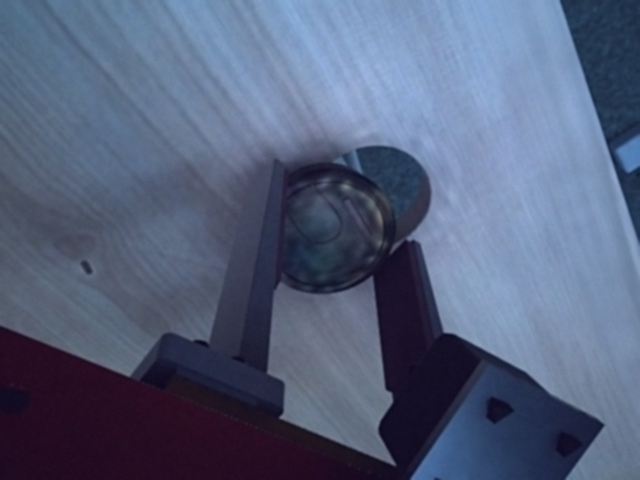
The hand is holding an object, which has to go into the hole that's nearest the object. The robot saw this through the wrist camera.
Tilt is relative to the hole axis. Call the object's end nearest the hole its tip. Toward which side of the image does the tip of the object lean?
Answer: Left
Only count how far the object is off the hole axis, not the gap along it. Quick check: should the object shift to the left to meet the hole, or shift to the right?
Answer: It should shift to the right.
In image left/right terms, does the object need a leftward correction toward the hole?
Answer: No
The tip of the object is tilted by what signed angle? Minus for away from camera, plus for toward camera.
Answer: -5°
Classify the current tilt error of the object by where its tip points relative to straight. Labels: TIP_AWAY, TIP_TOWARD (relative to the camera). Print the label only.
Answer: TIP_AWAY
